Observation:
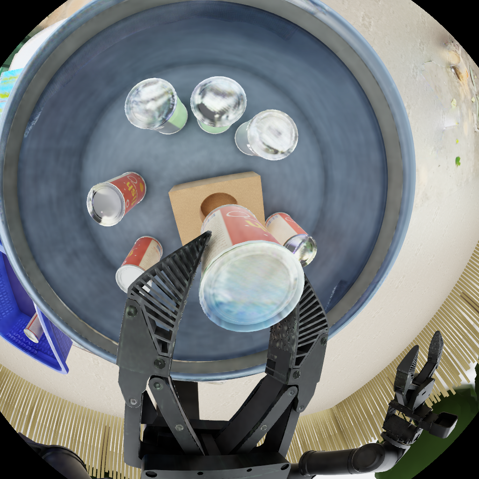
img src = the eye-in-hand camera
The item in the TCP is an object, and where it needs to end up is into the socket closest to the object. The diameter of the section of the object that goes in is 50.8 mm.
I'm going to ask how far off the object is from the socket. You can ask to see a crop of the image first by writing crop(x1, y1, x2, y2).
crop(120, 120, 370, 370)
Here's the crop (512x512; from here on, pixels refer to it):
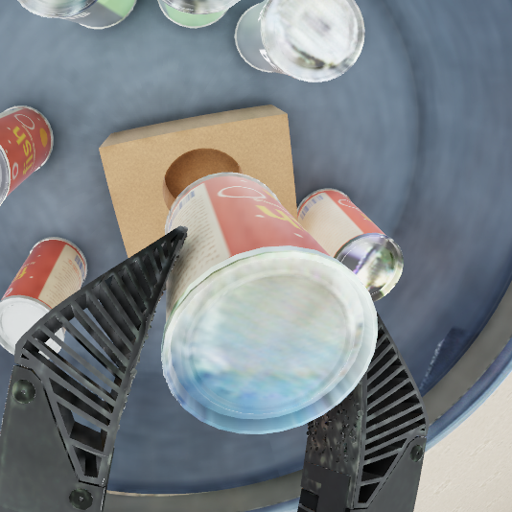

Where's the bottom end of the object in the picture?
(226, 232)

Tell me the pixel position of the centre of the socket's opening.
(204, 189)

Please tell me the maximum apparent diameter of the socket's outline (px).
84 px

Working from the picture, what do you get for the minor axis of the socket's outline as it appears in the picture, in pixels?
79 px

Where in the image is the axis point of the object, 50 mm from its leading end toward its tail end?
(246, 284)

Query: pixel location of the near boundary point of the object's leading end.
(213, 173)

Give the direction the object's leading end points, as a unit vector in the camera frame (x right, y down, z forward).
[-0.17, -0.34, 0.92]

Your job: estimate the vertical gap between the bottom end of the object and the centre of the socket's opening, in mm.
89.0 mm

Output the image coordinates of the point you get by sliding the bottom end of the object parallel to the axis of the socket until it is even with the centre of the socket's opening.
(211, 172)

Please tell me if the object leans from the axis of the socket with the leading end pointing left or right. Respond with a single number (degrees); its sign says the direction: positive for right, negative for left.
-2

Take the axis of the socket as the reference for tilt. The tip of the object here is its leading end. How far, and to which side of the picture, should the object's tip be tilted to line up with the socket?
2° to the right

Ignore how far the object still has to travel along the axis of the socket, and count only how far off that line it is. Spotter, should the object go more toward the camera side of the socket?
No

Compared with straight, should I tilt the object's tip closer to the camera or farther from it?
Closer to the camera.

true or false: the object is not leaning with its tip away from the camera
false

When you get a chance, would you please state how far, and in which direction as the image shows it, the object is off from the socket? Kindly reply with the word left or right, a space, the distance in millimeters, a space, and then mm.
right 6.2 mm

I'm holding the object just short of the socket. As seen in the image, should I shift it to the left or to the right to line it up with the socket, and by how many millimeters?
To the left, 6.2 mm
